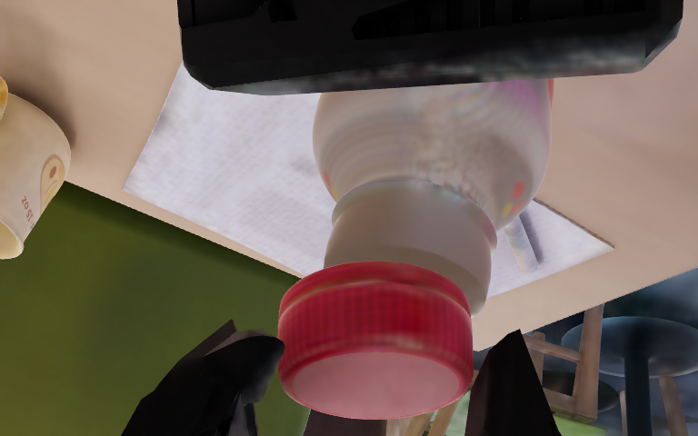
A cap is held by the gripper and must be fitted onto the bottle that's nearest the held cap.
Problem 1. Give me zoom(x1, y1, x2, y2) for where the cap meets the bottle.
zoom(230, 66, 600, 436)
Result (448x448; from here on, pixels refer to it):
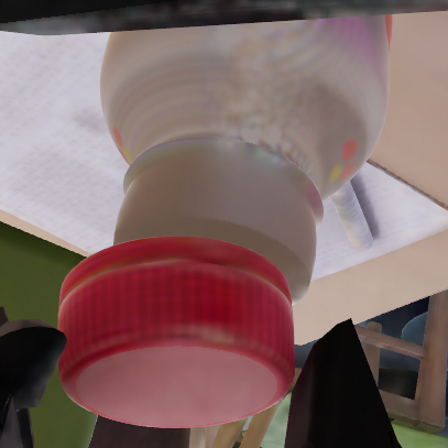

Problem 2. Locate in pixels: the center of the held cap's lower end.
[174, 297]

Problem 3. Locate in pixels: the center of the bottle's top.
[208, 271]

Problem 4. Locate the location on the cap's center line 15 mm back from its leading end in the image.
[175, 375]

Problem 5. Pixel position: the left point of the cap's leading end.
[60, 294]

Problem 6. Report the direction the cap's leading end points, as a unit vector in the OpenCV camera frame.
[0.01, -0.79, 0.61]

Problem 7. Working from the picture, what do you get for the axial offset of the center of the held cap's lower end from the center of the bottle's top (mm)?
7.3 mm

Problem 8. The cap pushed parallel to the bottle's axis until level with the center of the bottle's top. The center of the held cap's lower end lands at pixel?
[181, 263]

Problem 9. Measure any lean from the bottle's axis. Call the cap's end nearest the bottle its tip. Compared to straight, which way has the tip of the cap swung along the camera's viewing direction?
Away from the camera

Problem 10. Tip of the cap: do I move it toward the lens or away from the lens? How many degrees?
Toward the lens, 4.3°

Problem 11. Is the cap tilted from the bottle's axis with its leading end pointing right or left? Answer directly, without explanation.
left

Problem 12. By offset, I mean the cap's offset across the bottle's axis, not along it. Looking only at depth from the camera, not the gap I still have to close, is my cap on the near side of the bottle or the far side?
It's on the near side.

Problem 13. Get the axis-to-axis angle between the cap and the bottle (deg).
11.8 degrees
